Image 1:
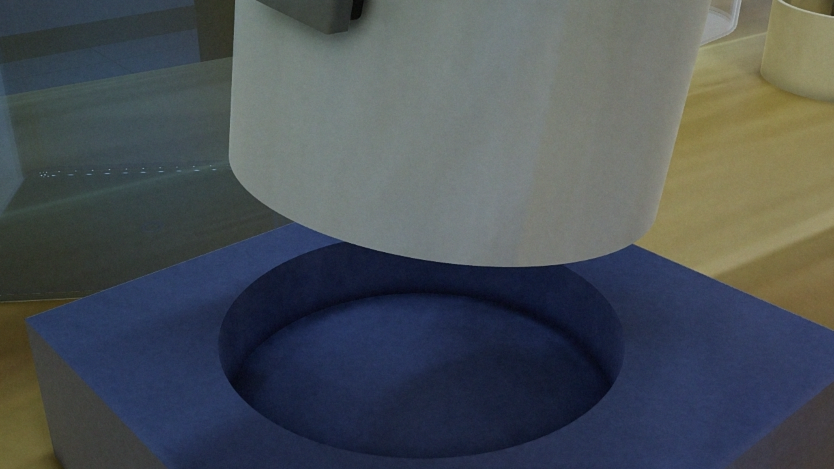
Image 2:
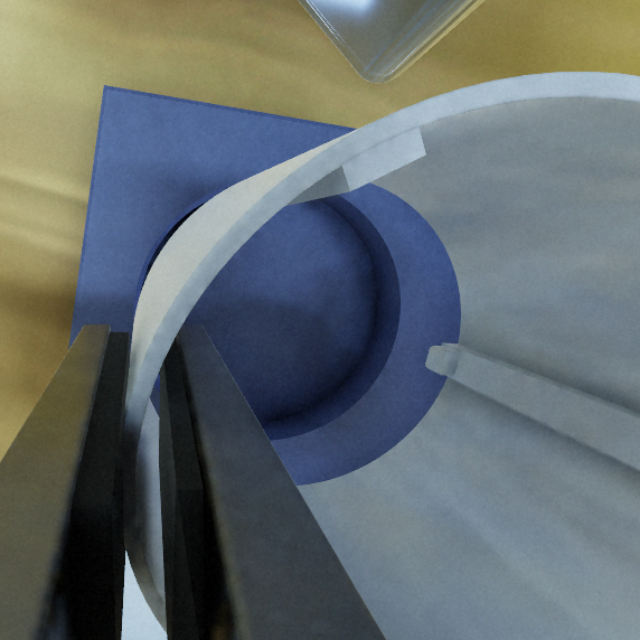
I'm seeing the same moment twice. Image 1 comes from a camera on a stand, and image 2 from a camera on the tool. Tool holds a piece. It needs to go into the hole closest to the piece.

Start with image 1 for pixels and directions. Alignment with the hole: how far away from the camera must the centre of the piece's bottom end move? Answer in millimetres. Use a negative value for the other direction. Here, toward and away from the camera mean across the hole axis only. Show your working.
Leading end at (444, 166), hole at (421, 324)
Gap along the axis ≈ 35.8 mm
Pushed straight in, it lands at (441, 321)
Its miss has a component of 3.1 px away from the camera
Scale that way ≈ 2.56 px/mm
Offset = 3.1 / 2.56 = 1.2 mm
Final answer: -1.2

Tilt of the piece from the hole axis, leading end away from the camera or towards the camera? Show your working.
If it were straight, the piece would be seen about 67° from end-on
It's seen about 69° from end-on
Its back end leans 69 - 67 = 2° away from the camera, so its leading end points towards the camera
Final answer: Towards

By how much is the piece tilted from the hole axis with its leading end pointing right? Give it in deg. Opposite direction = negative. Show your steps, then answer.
Leading end at (444, 166)
30 mm back along its center line: (466, 13)
If it were straight, that would be at (446, 13)
The difference has a component of 20.3 px right
At about 5.53 px/mm, that's 20.3 / 5.53 = 3.7 mm
Its back end leans asin(3.7 / 30) = 7° that way, so its leading end points left
Final answer: -7

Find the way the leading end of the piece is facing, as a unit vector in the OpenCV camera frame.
[-0.12, 0.90, 0.43]

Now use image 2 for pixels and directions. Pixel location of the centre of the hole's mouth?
(263, 318)

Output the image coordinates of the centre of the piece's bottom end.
(300, 346)

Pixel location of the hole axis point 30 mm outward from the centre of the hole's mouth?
(281, 332)

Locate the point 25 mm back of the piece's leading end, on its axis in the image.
(342, 380)

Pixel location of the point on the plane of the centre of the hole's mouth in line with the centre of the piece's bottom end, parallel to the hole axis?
(274, 326)

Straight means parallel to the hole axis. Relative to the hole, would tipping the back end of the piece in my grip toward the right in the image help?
No

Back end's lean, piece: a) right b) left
a
